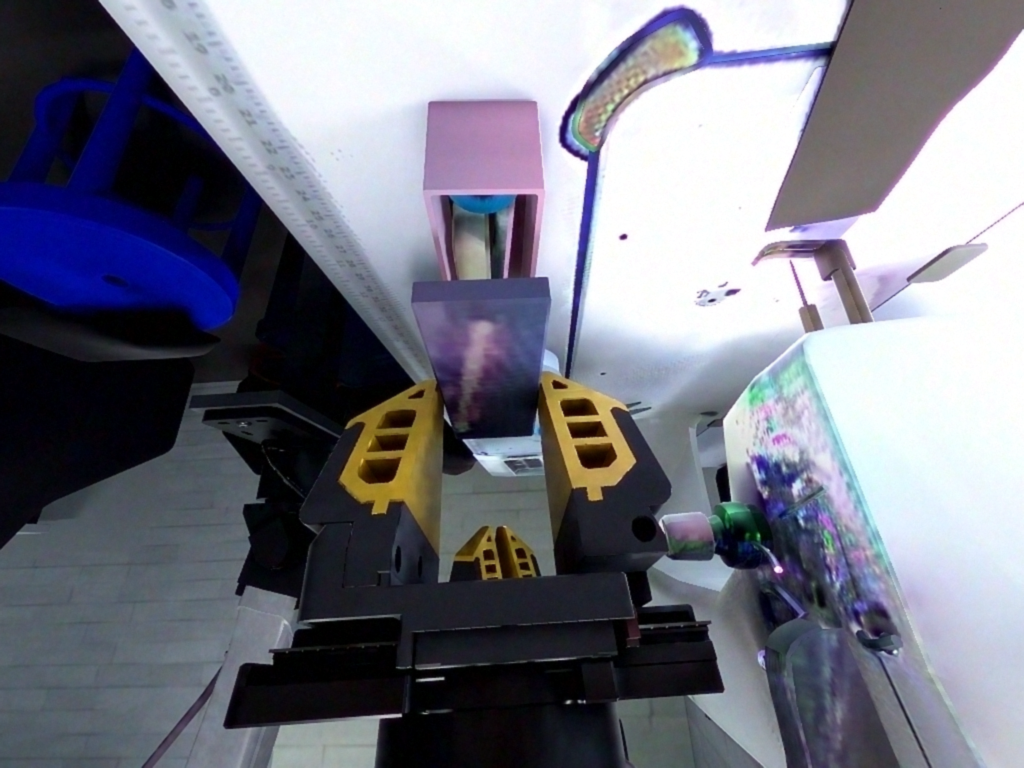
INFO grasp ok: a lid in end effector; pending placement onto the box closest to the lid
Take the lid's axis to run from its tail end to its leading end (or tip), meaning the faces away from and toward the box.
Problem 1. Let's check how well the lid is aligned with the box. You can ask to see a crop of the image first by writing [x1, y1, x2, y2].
[250, 110, 620, 480]
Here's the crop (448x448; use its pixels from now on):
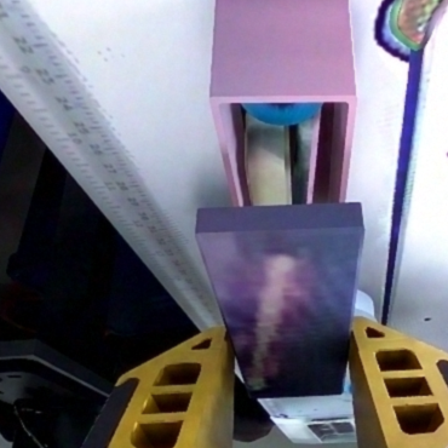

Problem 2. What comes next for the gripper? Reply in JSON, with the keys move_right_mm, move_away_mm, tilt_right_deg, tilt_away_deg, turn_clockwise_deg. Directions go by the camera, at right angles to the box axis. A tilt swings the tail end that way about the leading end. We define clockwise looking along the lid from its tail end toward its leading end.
{"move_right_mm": 0.3, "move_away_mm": -10.3, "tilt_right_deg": -1, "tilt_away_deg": 7, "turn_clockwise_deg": 1}

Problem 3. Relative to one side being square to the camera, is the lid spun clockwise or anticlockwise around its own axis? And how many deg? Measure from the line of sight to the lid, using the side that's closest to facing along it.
anticlockwise, 2 degrees

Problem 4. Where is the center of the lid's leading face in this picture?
x=290, y=316

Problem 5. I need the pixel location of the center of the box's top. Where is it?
x=289, y=219

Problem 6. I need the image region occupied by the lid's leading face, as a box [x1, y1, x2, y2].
[195, 201, 362, 381]

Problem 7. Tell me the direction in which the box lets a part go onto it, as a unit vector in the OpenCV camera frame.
[-0.03, -0.93, 0.37]

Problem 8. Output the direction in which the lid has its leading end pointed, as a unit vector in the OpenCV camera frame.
[-0.05, -0.88, 0.48]

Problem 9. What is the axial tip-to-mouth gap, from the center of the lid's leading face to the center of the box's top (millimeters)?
28.3 mm

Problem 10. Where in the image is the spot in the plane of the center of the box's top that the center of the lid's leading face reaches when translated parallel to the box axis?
x=288, y=237

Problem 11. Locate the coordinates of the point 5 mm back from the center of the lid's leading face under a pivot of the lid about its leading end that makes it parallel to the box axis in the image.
x=290, y=331

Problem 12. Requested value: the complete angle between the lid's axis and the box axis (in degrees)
7 degrees
